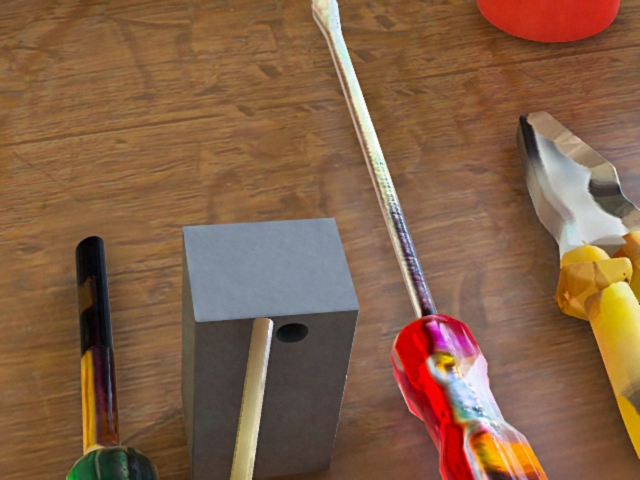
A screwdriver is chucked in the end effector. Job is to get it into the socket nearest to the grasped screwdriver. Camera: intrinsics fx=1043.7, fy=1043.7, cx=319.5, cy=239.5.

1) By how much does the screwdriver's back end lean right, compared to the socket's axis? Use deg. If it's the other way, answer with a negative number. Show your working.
Leading end at [264, 321]
30 mm back along its center line: [238, 445]
If it were straight, that would be at [285, 430]
The difference has a component of 49.7 px left
At about 4.79 px/mm, that's 49.7 / 4.79 = 10.4 mm
Its back end leans asin(10.4 / 30) = 20° that way, so its leading end points right
Answer: -20
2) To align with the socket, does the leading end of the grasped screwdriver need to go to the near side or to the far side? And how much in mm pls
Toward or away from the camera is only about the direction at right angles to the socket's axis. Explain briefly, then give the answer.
Leading end at [264, 321], socket at [291, 333]
Gap along the axis ≈ 3.1 mm
Pushed straight in, it lands at [262, 310]
Its miss has a component of 27.9 px to the near side
Scale that way ≈ 2.74 px/mm
Offset = 27.9 / 2.74 = 10.2 mm
Answer: far side, 10.2 mm
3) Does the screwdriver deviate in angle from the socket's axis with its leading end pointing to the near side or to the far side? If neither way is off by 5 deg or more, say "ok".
near side
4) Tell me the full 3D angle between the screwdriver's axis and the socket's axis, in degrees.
23 deg
